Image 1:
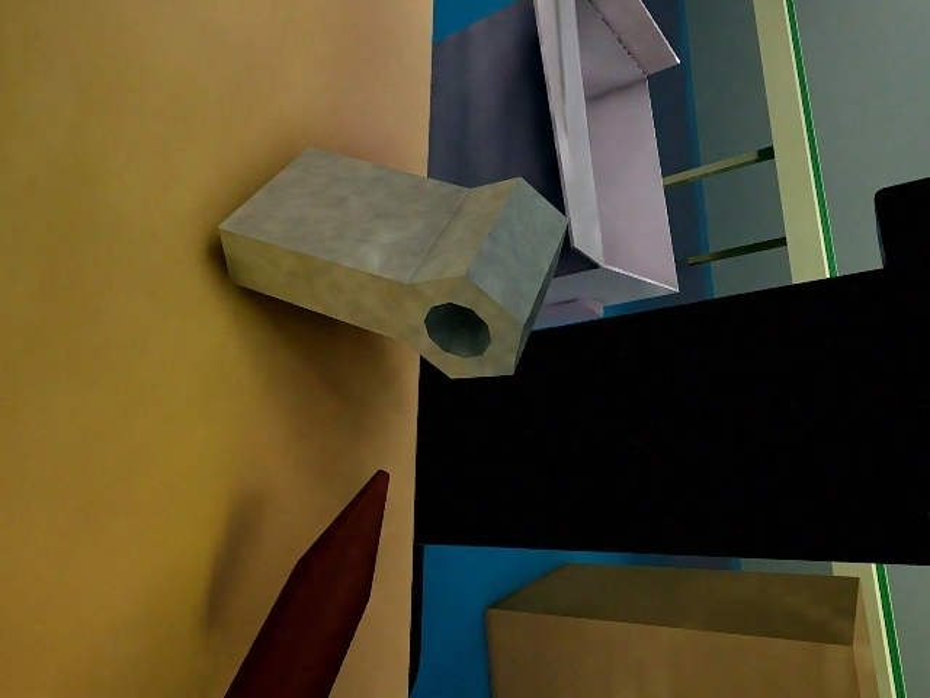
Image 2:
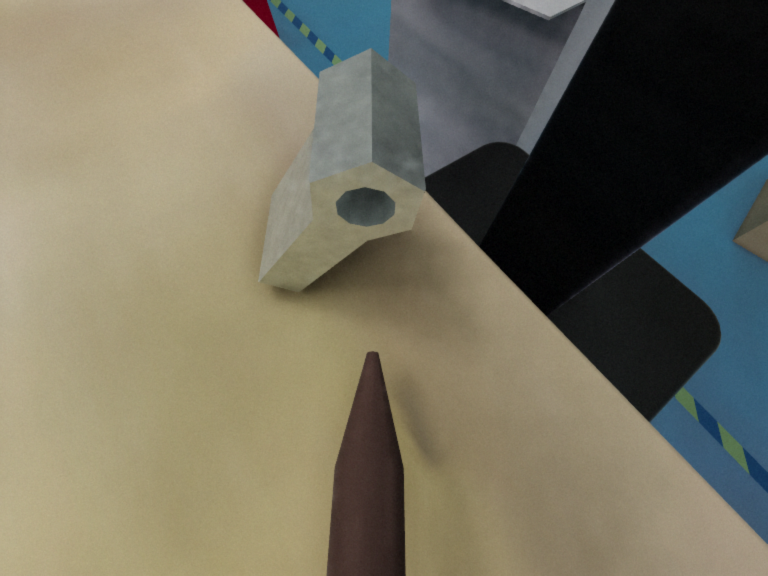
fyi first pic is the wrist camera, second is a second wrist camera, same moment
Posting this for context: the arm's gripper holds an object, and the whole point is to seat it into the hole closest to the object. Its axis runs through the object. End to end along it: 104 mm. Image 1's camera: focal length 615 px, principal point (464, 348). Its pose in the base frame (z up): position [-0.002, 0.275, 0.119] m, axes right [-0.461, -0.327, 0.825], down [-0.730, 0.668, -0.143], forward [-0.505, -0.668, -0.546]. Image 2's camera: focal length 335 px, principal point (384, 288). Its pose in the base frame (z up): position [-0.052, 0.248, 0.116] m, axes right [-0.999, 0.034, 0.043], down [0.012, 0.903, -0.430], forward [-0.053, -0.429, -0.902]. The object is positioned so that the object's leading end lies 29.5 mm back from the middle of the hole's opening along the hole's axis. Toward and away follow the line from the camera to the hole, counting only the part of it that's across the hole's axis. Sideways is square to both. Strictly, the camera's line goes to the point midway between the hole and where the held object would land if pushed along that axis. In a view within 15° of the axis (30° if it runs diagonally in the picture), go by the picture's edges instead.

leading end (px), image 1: (383, 474)
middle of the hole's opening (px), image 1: (457, 331)
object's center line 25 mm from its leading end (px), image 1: (299, 650)
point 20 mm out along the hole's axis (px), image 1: (411, 417)
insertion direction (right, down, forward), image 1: [0.33, -0.66, 0.67]
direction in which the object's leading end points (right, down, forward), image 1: [0.27, -0.62, 0.74]
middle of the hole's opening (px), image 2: (365, 208)
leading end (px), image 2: (372, 353)
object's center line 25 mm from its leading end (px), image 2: (367, 538)
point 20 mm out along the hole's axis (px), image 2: (365, 299)
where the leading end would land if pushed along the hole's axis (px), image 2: (371, 211)
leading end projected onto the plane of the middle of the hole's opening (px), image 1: (455, 337)

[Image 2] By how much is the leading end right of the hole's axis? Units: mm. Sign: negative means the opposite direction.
1.2

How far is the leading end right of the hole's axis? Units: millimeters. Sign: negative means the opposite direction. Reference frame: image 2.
1.2

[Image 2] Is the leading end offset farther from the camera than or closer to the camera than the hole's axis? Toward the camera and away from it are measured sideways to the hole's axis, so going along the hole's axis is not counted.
farther

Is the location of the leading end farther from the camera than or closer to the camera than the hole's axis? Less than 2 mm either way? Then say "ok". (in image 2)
ok

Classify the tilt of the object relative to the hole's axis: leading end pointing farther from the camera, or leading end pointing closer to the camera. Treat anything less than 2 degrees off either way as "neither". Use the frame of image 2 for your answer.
farther

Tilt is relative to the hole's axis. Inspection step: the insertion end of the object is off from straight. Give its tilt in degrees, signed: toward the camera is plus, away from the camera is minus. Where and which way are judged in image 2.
-5°

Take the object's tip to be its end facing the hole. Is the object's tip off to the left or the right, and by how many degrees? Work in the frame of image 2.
The right, 2°

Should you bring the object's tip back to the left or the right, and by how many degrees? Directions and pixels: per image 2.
The left, 2°

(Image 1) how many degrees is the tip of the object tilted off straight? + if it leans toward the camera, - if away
-5°

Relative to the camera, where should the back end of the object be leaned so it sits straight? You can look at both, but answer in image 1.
Away from the camera
